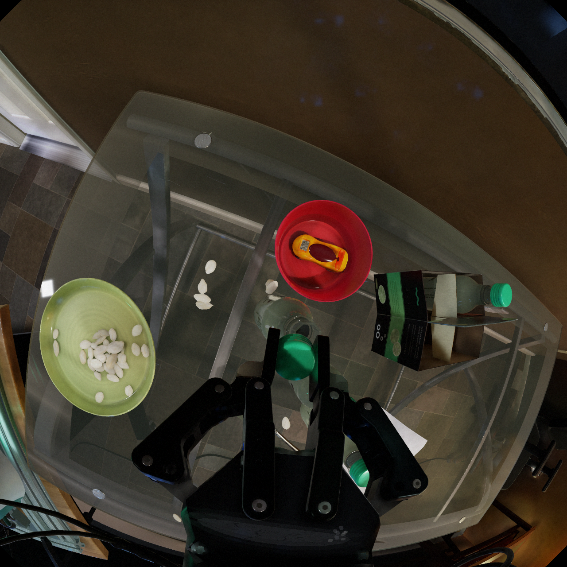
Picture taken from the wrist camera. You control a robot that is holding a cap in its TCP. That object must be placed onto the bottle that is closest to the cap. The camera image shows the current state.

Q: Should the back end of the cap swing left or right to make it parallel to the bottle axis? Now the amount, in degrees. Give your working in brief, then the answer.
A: Leading end at [293, 351]
10 mm back along its center line: [294, 357]
If it were straight, that would be at [297, 355]
The difference has a component of 2.6 px left
At about 1.61 px/mm, that's 2.6 / 1.61 = 1.6 mm
Its back end leans asin(1.6 / 10) = 9° that way, so its leading end points right
So: Right, 9 deg
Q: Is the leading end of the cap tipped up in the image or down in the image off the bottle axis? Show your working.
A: Leading end at [293, 351]
10 mm back along its center line: [294, 357]
If it were straight, that would be at [297, 355]
The difference has a component of 2.4 px down in the image
At about 1.58 px/mm, that's 2.4 / 1.58 = 1.5 mm
Its back end leans asin(1.5 / 10) = 9° that way, so its leading end points up in the image
So: Up
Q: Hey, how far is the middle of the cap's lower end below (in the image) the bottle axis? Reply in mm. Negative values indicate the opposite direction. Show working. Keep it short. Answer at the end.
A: Leading end at [293, 351], bottle at [307, 336]
Gap along the axis ≈ 6.4 mm
Pushed straight on, it lands at [291, 349]
Its miss has a component of 12.1 px down in the image
Scale that way ≈ 1.46 px/mm
Offset = 12.1 / 1.46 = 8.3 mm
So: 8.3
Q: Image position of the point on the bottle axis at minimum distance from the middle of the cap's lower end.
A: [310, 338]
